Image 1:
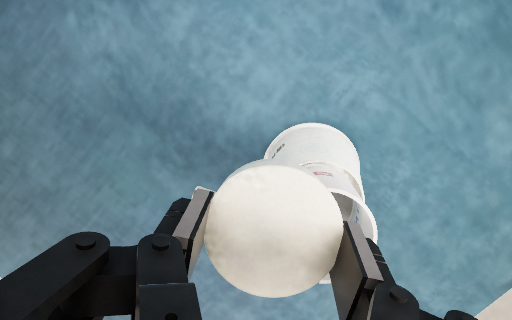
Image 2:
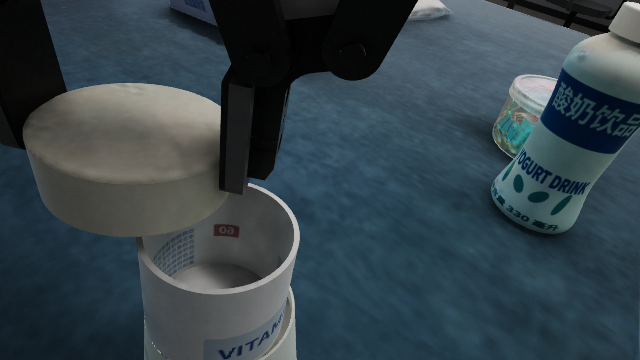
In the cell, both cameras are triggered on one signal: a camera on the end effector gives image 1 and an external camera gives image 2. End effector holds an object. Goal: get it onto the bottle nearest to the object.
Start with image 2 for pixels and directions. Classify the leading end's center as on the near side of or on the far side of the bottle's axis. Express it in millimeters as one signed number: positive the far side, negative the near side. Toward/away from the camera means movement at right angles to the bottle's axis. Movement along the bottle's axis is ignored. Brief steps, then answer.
Image 2: leading end at (143, 177), bottle at (221, 227)
Image 1: leading end at (272, 217), bottle at (324, 237)
Let g be the gap along the axis, d the offset away from image 2's camera, and s the offset to the right in image 2
s ≈ -22.4 mm
In image 2 it looks 14.8 mm out along the axis: 0.7 g + 0.71 d + 0.09 s = 14.8
In image 1 it looks -14.2 mm out along the axis: 0.45 g - 0.88 d + 0.16 s = -14.2
Solving: g = 7.8 mm, d = 16.0 mm
Final answer: 16.0
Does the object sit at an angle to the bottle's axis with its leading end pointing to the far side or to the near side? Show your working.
Leading end at (143, 177)
10 mm back along its center line: (141, 149)
If it were straight, that would be at (140, 150)
The difference has a component of 0.9 px to the far side
At about 1.98 px/mm, that's 0.9 / 1.98 = 0.5 mm
Its tail end leans asin(0.5 / 10) = 3° that way, so its leading end points to the near side
Final answer: Near side
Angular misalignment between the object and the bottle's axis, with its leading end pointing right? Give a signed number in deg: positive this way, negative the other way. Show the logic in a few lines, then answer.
Leading end at (143, 177)
10 mm back along its center line: (141, 149)
If it were straight, that would be at (140, 150)
The difference has a component of 1.1 px right
At about 3.72 px/mm, that's 1.1 / 3.72 = 0.3 mm
Its tail end leans asin(0.3 / 10) = 2° that way, so its leading end points left
Final answer: -2
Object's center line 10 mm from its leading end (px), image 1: (272, 226)
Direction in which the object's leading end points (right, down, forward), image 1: [0.03, -0.18, 0.98]
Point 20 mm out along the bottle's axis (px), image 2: (224, 177)
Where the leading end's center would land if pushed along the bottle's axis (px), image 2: (145, 196)
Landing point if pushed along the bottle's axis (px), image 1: (272, 211)
